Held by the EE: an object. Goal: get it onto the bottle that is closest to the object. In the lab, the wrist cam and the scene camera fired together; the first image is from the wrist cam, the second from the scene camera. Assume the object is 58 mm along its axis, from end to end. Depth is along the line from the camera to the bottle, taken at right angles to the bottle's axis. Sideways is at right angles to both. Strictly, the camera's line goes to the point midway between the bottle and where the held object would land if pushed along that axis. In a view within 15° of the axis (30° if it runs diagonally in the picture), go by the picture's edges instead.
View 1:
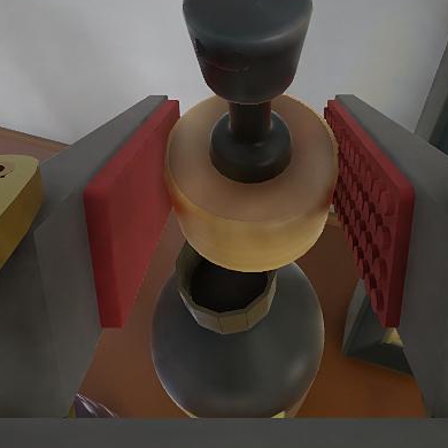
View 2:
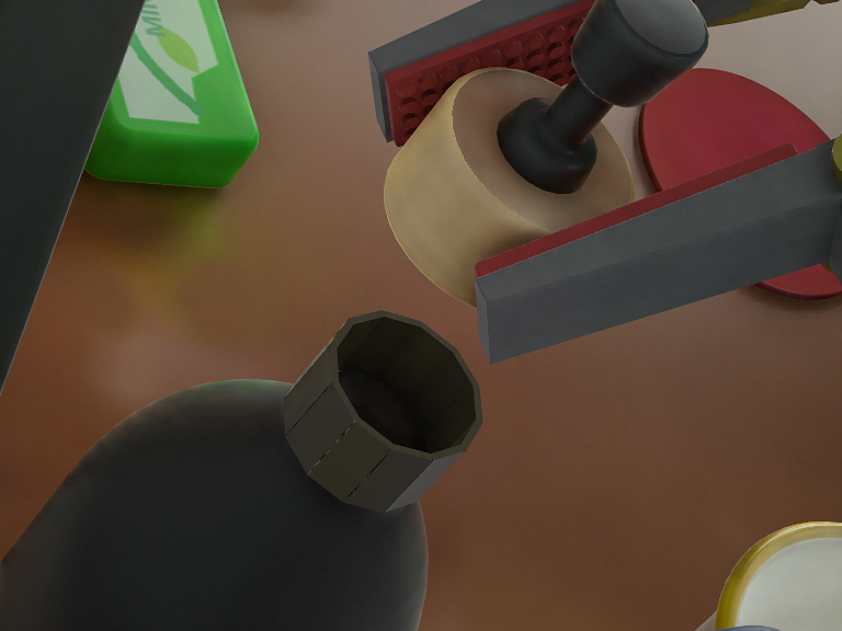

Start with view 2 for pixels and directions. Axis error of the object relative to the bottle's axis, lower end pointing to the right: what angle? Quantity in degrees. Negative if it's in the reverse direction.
1
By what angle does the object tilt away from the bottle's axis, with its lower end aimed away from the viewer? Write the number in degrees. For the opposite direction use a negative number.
0
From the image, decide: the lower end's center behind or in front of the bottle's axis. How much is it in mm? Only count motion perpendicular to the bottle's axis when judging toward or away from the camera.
3.4 mm behind
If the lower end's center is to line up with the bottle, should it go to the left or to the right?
Right
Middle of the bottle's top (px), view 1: (225, 265)
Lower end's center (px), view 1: (252, 202)
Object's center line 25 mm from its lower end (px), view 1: (250, 139)
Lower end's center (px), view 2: (476, 229)
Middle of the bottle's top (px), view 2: (407, 384)
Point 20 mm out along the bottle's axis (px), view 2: (462, 323)
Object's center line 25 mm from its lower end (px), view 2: (551, 140)
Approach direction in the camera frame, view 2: [-0.49, 0.55, 0.68]
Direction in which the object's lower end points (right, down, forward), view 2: [-0.48, 0.56, 0.67]
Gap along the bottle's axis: 35.1 mm
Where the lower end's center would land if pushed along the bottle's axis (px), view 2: (378, 341)
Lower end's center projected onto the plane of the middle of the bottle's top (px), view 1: (255, 258)
